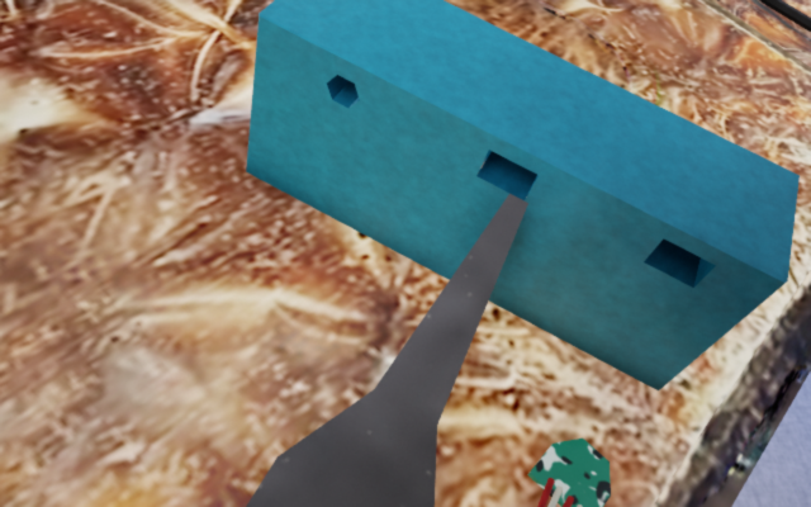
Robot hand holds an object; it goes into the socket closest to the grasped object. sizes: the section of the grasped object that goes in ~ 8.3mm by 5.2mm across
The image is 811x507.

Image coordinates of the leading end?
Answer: [514, 206]
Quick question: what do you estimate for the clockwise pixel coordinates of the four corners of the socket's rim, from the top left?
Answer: [488, 149], [538, 175], [524, 200], [476, 176]
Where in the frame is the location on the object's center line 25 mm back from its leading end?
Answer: [462, 303]
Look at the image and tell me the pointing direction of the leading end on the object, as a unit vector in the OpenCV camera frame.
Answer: [0.45, -0.71, 0.55]
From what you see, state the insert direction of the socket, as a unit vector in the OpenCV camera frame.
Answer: [0.42, -0.66, 0.62]
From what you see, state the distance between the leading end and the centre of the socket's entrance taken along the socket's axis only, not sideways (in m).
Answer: 0.0070
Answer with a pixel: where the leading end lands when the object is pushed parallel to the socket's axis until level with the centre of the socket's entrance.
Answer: [526, 184]
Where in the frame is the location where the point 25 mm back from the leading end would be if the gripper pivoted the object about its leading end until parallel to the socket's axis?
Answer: [468, 297]
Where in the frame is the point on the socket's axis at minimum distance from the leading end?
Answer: [495, 197]
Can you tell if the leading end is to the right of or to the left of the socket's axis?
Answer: Right
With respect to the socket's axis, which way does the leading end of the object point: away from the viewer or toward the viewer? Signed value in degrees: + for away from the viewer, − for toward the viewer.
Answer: -5.1
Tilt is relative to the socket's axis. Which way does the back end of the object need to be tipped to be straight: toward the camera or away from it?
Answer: The back end needs to be tipped toward the camera.
